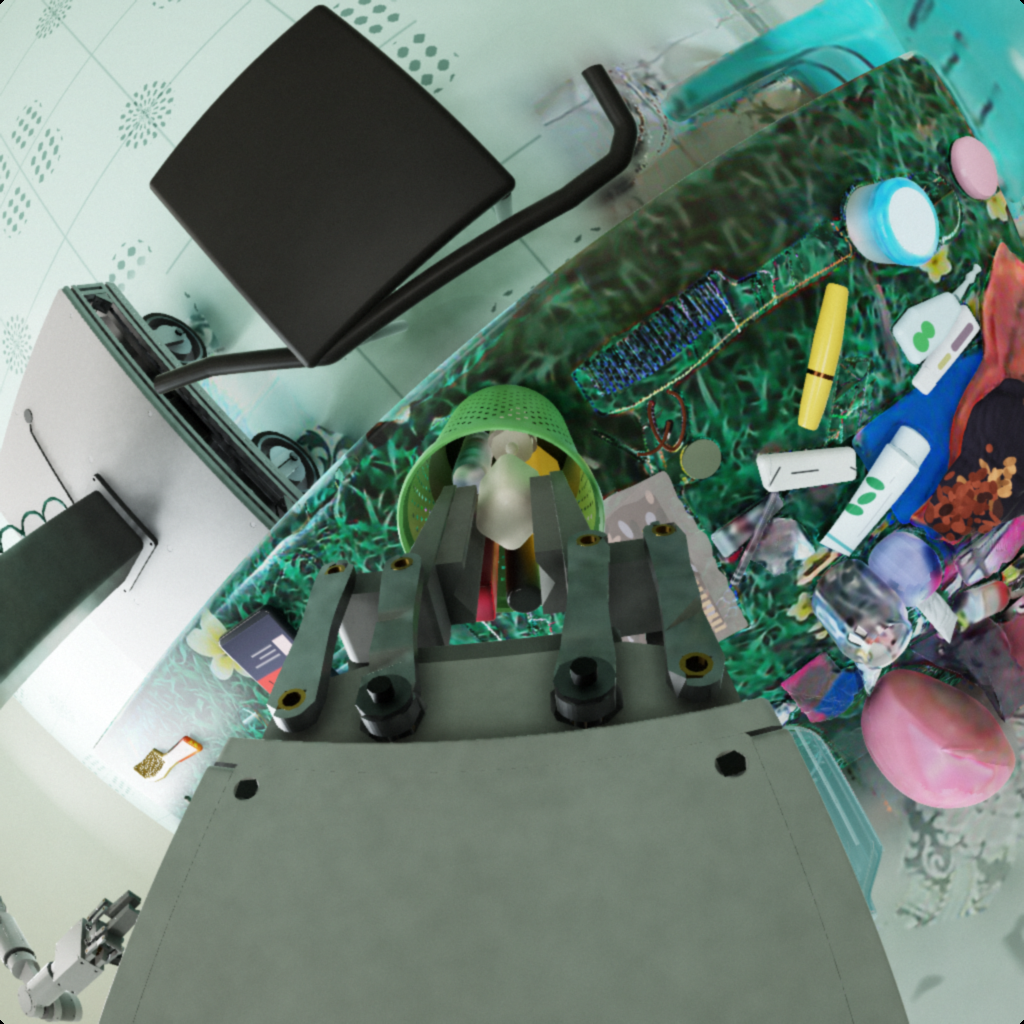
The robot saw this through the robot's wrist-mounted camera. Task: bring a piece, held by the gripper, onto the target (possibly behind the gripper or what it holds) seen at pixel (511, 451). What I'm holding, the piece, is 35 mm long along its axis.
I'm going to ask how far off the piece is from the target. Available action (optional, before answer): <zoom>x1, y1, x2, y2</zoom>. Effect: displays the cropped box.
<zoom>450, 440, 550, 540</zoom>
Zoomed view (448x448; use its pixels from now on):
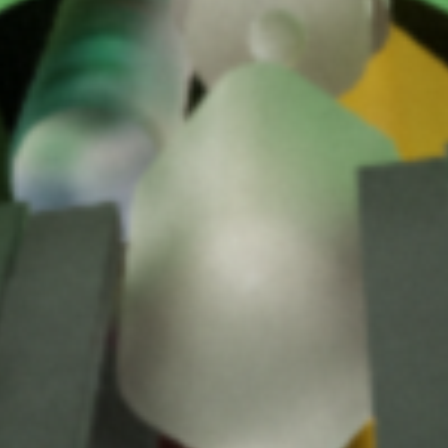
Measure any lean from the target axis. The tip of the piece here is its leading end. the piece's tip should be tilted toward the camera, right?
no
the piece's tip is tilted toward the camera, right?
yes
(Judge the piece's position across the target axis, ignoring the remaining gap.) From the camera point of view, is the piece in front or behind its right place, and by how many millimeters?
Behind, 1.8 mm
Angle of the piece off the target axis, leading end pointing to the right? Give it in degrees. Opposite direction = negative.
-0.7
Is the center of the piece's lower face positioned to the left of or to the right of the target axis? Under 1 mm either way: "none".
none
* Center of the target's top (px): [277, 49]
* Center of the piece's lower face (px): [267, 186]
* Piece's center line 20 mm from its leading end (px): [265, 289]
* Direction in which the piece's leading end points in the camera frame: [0.00, -0.48, 0.88]
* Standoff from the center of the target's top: 36.5 mm
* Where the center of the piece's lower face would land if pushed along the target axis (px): [273, 65]
